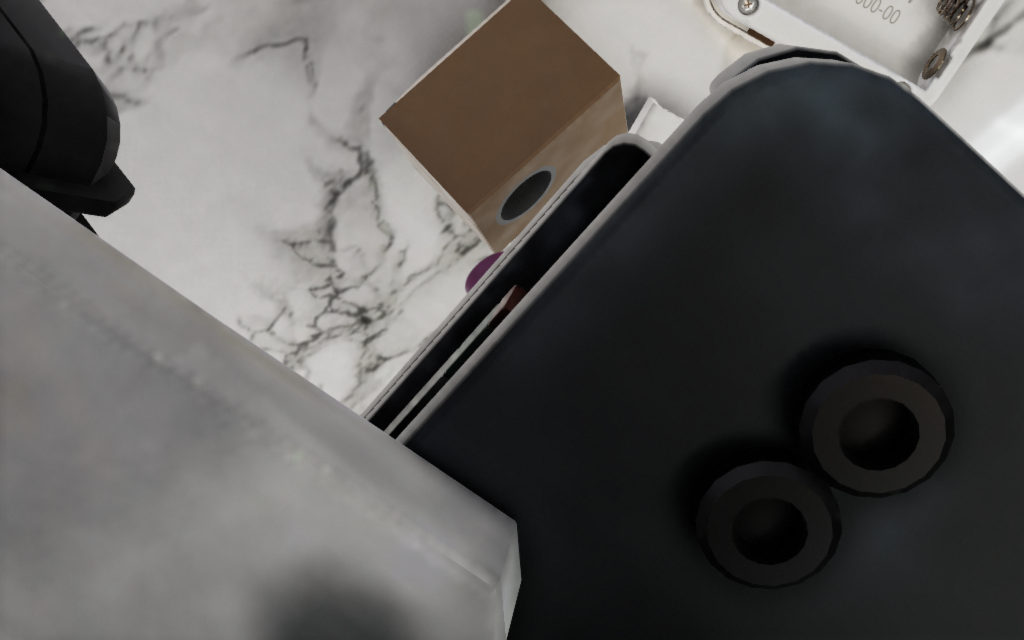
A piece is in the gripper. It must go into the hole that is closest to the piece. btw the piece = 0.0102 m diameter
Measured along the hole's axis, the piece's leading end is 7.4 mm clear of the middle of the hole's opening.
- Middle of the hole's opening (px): (526, 195)
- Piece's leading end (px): (487, 271)
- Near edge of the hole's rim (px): (519, 185)
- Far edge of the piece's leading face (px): (498, 281)
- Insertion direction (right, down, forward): [-0.65, -0.71, 0.27]
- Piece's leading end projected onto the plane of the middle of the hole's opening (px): (459, 241)
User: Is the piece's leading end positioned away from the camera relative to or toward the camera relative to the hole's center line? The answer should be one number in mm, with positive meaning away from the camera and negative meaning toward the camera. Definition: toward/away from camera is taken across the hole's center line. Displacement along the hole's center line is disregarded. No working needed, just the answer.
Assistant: -6
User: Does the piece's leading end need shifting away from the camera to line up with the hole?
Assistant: Yes
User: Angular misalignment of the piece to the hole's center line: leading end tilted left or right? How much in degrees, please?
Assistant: Right, 2°
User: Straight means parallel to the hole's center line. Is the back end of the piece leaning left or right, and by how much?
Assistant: Left, 2°
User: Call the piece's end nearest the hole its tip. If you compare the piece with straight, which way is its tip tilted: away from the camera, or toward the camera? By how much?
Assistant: Away from the camera, 11 degrees
